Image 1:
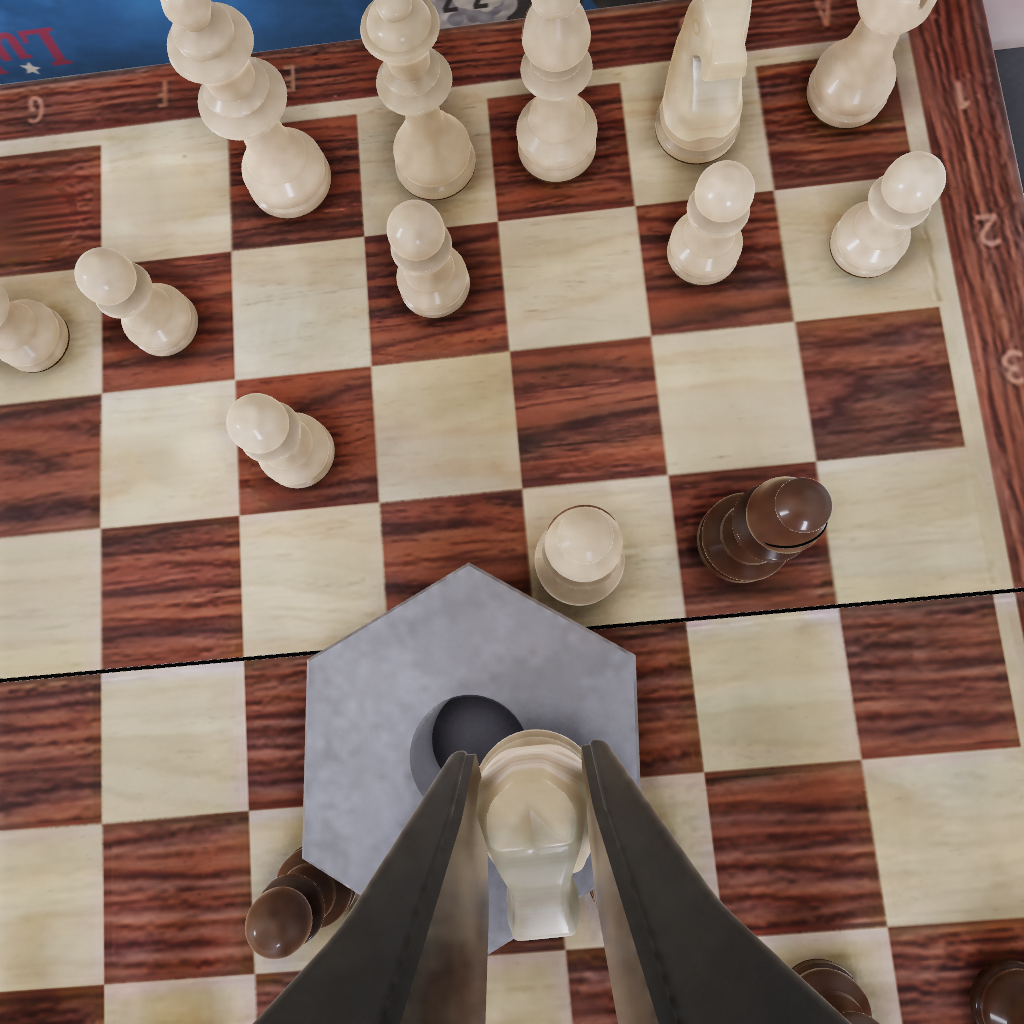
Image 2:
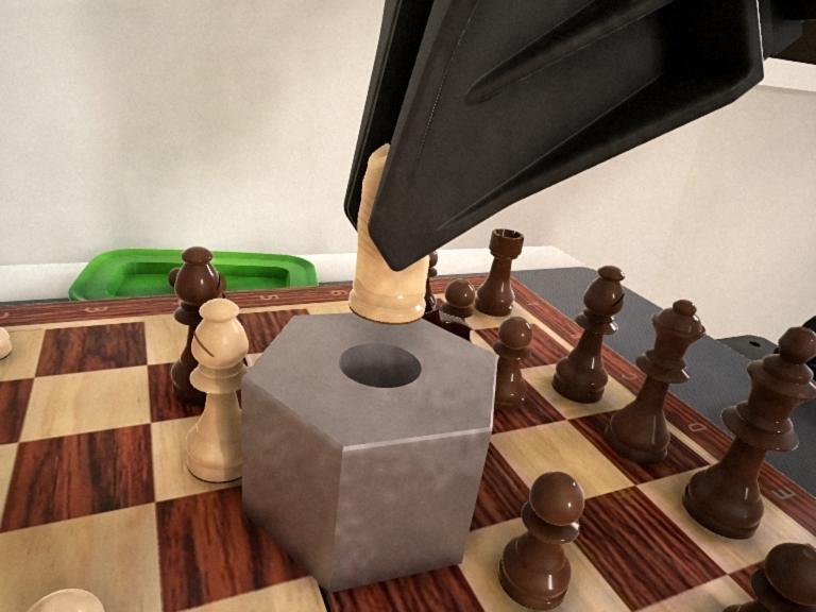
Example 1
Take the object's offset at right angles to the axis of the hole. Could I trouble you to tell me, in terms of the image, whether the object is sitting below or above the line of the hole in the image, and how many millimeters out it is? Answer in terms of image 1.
Below, 3.7 mm
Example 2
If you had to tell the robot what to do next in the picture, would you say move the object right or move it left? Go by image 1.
I'd say move it left.
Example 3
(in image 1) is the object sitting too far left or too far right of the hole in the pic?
too far right
